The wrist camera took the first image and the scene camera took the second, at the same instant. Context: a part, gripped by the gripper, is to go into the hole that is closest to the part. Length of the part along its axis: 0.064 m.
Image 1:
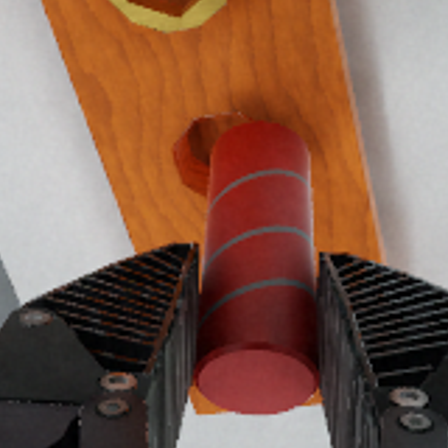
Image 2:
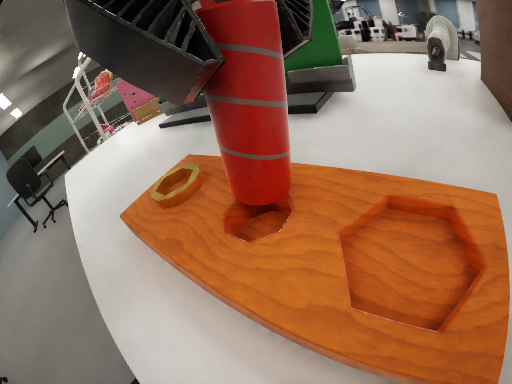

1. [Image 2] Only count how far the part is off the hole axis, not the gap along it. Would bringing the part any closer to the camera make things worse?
No
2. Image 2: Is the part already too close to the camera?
No
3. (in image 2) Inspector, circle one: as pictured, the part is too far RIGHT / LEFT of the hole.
Right
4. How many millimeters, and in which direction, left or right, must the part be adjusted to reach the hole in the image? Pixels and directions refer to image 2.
5.5 mm, left
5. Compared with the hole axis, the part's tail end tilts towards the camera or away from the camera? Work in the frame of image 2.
towards
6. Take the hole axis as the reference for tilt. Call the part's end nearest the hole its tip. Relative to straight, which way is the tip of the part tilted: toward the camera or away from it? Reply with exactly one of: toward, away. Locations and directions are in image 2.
away
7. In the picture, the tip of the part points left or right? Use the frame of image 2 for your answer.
left
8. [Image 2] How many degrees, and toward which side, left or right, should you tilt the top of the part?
8 degrees, left
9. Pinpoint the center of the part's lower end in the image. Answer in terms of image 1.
(260, 156)
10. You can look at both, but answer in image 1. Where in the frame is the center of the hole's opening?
(227, 160)
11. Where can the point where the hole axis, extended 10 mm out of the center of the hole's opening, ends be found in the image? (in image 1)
(222, 182)
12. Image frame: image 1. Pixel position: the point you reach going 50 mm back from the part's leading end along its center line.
(257, 323)
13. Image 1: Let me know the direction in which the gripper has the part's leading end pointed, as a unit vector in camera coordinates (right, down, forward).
[0.04, -0.66, 0.75]
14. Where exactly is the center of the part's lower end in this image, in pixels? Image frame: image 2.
(261, 184)
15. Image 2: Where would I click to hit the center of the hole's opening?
(256, 211)
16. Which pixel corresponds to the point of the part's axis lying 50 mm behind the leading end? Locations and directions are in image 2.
(238, 51)
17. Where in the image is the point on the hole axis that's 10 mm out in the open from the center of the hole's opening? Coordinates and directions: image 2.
(247, 191)
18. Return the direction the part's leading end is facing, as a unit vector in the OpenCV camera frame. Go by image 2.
[0.14, 0.72, 0.68]
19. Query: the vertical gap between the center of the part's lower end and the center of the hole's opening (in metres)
0.0046 m
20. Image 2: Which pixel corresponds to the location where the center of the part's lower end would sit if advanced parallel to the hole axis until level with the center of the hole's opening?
(264, 193)
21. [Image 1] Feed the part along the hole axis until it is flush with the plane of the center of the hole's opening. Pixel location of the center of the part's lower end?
(261, 146)
